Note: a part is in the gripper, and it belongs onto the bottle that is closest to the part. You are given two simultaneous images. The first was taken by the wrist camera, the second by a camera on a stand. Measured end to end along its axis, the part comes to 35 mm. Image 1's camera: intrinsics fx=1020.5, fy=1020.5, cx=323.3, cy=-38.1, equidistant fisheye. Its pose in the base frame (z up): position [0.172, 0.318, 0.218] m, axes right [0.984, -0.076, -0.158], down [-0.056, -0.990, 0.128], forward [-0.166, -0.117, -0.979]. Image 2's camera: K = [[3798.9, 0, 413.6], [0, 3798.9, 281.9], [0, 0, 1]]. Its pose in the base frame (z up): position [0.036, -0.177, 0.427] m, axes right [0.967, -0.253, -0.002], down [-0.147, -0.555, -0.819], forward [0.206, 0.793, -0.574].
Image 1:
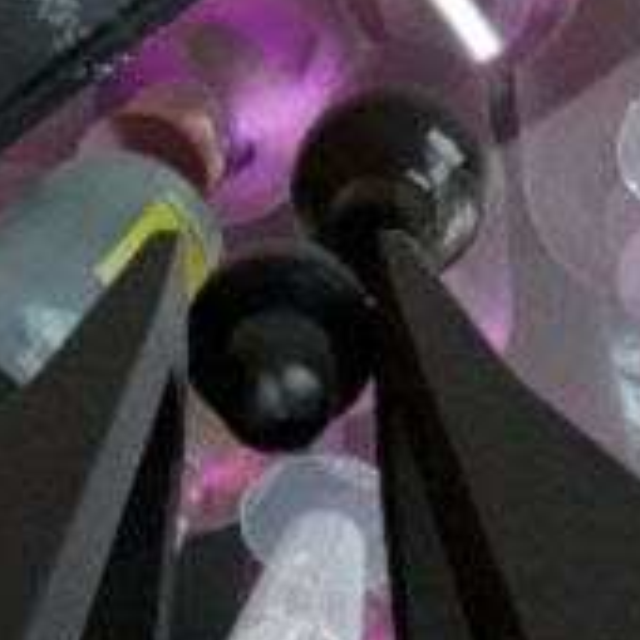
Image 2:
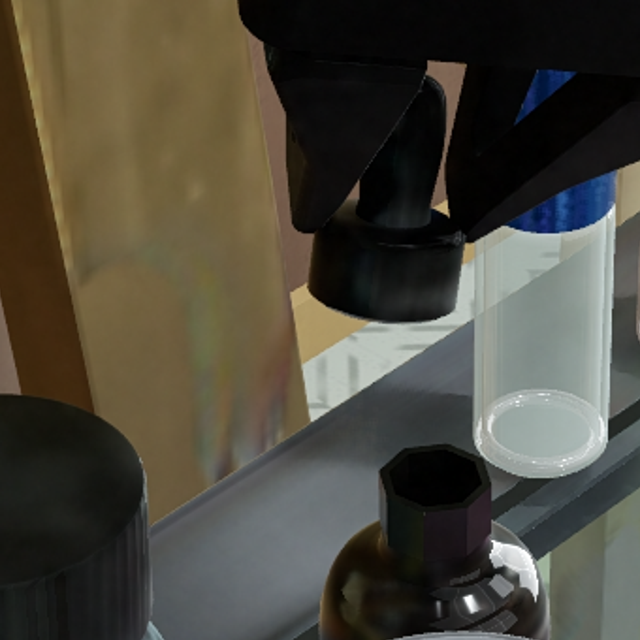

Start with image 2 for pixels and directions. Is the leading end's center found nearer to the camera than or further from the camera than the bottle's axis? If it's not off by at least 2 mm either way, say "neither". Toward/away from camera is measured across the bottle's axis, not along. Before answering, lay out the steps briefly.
Image 2: leading end at (381, 301), bottle at (434, 477)
Image 1: leading end at (281, 324), bottle at (371, 249)
Let g be the gap along the axis, d the offset away from image 2's camera, and s the offset to the right in image 2
s ≈ -7.9 mm
In image 2 it looks 25.6 mm out along the axis: 0.79 g + 0.61 d + 0.01 s = 25.6
In image 1 it looks 12.0 mm out along the axis: 0.41 g - 0.91 d - 0.06 s = 12.0
Solving: g = 31.4 mm, d = 1.5 mm
Answer: neither

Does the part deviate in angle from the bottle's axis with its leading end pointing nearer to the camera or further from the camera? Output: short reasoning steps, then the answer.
If it were straight, the part would be seen about 55° from end-on
It's seen about 71° from end-on
Its rear end leans 71 - 55 = 16° further from the camera, so its leading end points nearer to the camera
Answer: nearer
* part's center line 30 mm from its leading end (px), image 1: (276, 397)
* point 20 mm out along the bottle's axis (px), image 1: (354, 308)
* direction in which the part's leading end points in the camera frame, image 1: [-0.03, 0.12, 0.99]
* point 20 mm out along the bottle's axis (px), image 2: (435, 370)
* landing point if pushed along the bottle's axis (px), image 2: (382, 471)
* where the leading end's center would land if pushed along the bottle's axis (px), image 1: (322, 229)
